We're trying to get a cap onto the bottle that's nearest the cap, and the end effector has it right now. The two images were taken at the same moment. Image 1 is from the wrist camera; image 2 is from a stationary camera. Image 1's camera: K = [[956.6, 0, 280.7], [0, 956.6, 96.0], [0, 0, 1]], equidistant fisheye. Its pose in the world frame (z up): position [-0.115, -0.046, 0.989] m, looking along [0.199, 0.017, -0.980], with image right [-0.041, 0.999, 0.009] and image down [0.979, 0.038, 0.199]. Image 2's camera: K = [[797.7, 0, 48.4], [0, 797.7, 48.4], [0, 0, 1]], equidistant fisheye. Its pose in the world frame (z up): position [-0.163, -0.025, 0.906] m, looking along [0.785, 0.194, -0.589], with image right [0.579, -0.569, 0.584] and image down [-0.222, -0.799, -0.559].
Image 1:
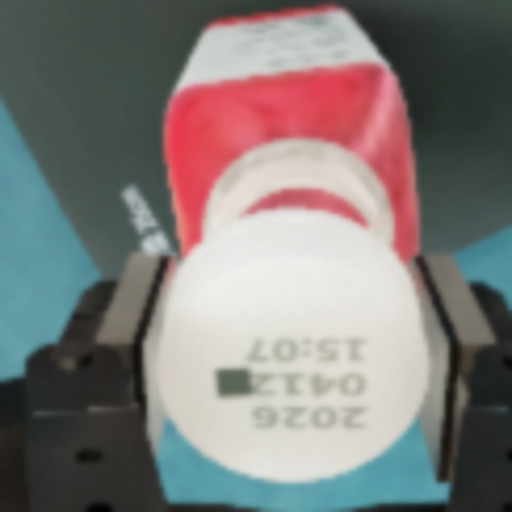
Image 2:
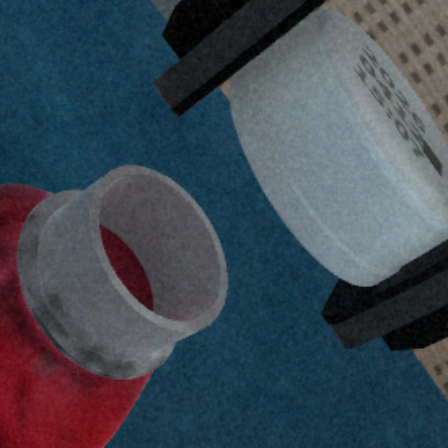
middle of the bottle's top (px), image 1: (301, 261)
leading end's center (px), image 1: (291, 322)
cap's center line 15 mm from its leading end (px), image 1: (293, 375)
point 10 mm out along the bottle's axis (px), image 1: (303, 280)
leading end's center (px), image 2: (312, 172)
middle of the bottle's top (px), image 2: (164, 245)
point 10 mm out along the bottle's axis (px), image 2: (202, 221)
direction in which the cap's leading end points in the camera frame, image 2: [-0.64, 0.58, 0.50]
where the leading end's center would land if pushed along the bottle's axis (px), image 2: (165, 263)
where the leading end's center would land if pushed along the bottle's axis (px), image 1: (288, 247)
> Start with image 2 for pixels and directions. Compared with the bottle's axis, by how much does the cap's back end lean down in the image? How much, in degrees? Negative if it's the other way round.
-1
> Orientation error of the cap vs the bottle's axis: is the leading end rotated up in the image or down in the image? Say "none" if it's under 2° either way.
none
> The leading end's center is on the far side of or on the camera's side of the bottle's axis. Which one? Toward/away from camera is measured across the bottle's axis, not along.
camera's side
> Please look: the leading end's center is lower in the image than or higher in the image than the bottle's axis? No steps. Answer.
lower
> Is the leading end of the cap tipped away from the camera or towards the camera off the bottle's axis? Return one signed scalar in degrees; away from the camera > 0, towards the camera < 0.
-6
